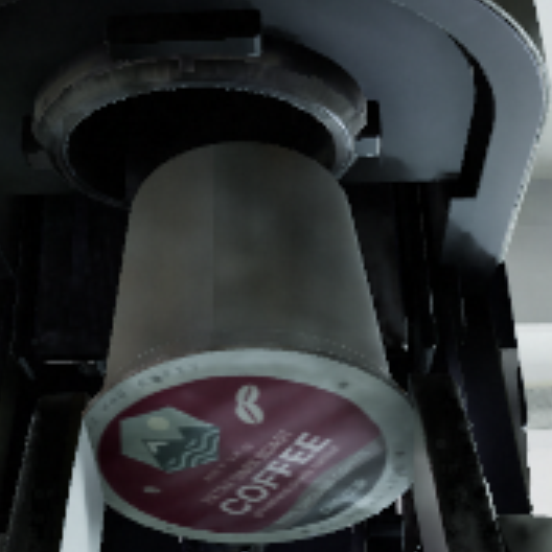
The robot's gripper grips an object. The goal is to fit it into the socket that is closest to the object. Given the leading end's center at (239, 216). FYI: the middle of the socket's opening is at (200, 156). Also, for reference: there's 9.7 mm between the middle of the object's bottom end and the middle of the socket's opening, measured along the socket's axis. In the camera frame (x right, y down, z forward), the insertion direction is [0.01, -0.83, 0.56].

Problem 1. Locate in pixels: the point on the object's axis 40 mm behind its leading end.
(248, 425)
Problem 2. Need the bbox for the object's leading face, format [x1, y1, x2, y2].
[130, 138, 349, 286]
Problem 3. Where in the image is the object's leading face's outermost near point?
(239, 138)
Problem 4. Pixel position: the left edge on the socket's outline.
(66, 157)
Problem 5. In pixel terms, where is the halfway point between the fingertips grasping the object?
(247, 425)
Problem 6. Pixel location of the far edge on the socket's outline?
(202, 213)
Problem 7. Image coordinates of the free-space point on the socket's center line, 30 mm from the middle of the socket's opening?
(200, 325)
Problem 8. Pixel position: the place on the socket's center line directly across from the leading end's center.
(200, 208)
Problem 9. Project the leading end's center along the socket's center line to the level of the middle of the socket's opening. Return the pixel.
(238, 165)
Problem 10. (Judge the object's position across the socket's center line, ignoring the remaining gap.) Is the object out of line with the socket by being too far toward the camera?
No
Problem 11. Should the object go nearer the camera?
Yes
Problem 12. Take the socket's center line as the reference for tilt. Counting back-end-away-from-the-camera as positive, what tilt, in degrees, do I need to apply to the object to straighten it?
17 degrees
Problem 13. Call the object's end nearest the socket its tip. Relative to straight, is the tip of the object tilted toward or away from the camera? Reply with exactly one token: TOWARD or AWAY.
AWAY
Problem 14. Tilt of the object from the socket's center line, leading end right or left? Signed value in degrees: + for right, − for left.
-1
